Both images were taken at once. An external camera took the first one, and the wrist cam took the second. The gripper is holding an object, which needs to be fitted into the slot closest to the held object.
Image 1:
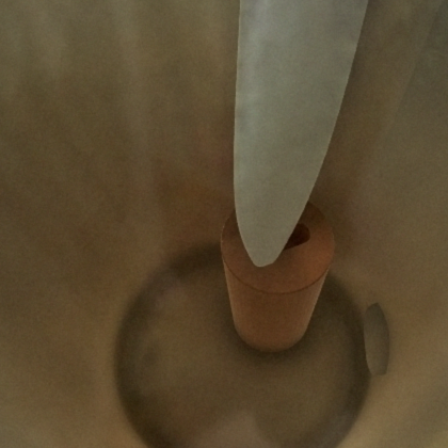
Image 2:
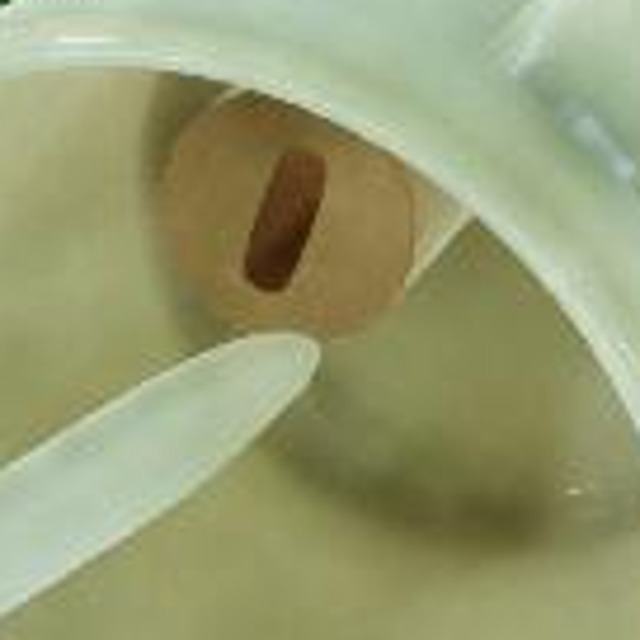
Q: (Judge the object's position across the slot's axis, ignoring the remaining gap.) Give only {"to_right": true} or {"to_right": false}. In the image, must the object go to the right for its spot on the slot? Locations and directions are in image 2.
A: {"to_right": false}
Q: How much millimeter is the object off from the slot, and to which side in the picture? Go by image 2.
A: 5 mm to the right
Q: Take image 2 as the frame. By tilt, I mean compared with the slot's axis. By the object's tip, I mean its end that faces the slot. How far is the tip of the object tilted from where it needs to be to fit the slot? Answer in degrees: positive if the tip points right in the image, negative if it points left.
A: +3°
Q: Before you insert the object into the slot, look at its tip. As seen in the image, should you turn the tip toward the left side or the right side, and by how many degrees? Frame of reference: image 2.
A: The left side, 3 degrees
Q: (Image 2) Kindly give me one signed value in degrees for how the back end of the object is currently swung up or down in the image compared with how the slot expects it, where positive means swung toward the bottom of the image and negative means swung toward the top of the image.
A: -8°
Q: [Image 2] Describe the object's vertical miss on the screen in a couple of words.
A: Too far down
